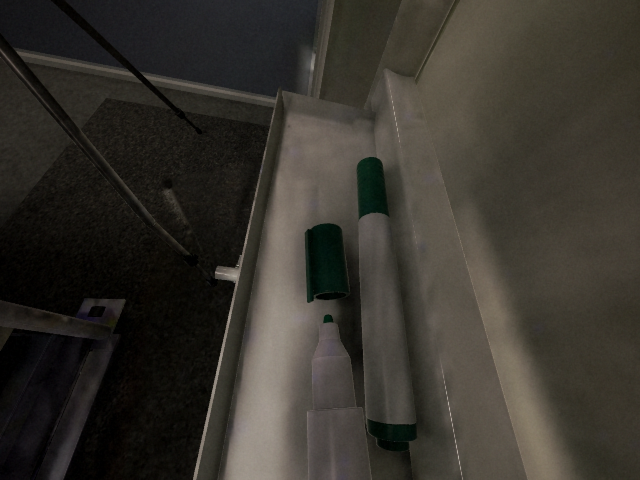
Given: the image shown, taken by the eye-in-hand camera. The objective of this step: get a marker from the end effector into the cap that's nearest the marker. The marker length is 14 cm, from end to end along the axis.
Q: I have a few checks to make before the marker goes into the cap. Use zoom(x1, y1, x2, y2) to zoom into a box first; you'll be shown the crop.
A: zoom(240, 250, 410, 420)
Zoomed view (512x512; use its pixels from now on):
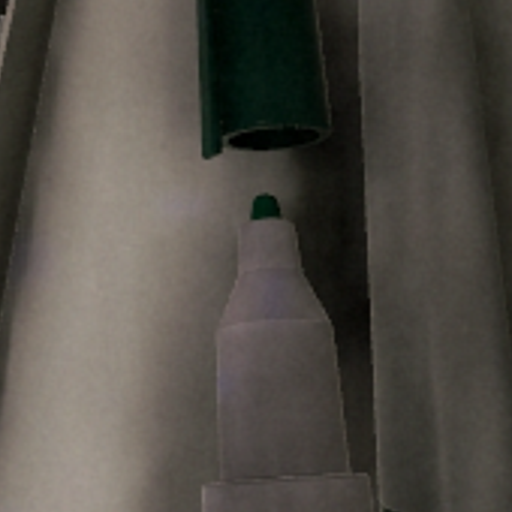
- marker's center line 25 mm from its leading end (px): (280, 422)
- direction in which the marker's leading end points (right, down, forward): [-0.05, -0.79, 0.61]
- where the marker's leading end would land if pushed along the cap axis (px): (259, 126)
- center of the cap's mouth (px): (273, 139)
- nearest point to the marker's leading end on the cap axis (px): (279, 203)
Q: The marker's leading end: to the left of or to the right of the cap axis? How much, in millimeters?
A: left, 1.9 mm
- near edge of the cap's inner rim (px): (273, 127)
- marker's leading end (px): (264, 195)
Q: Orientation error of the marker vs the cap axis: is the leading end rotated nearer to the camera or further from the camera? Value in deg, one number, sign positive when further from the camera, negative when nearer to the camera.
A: 11
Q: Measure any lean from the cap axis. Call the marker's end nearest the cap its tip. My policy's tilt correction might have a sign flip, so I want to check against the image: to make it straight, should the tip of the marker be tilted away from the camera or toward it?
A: The tip should be tilted toward the camera.
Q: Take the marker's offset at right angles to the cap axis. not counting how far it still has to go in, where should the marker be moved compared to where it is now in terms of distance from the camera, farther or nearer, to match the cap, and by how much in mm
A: farther, 8.7 mm
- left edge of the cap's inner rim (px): (227, 142)
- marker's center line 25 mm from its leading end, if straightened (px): (281, 420)
